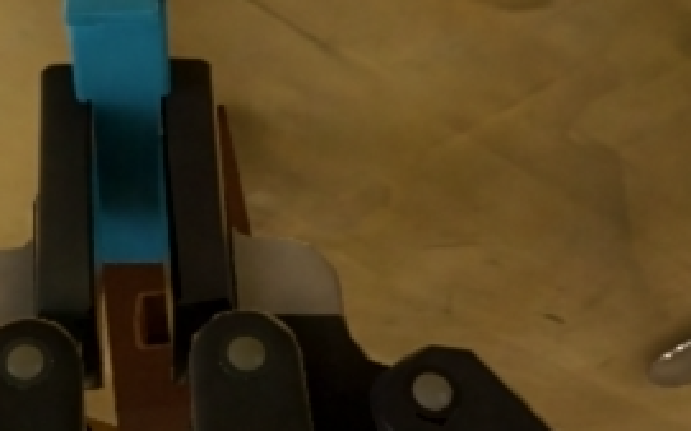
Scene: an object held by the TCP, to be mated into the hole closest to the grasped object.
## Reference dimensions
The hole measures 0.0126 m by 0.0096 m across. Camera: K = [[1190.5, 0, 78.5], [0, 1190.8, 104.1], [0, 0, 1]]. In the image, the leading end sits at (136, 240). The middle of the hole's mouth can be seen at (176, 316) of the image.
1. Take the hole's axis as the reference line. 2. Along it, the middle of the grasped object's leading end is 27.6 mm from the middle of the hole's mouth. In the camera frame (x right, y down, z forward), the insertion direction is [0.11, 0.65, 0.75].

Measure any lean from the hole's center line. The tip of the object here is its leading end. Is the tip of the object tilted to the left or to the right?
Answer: The tip is tilted to the left.

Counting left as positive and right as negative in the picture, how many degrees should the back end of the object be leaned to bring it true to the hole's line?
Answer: 1.5°

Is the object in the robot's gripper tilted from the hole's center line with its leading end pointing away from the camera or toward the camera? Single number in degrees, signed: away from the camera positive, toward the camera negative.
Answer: -1.5

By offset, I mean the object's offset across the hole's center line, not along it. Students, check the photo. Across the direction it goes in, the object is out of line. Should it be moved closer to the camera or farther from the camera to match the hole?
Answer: Farther

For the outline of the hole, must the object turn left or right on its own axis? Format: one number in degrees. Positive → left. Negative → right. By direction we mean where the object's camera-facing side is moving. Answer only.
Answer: -5.6

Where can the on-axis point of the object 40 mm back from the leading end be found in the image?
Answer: (121, 53)

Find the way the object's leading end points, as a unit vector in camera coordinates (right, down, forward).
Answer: [0.08, 0.67, 0.74]

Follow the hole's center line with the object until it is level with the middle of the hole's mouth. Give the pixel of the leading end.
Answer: (147, 333)

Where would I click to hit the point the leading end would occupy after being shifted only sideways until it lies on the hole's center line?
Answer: (167, 223)

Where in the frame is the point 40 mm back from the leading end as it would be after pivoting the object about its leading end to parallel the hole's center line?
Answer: (113, 60)

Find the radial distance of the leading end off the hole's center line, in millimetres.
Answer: 5.6 mm
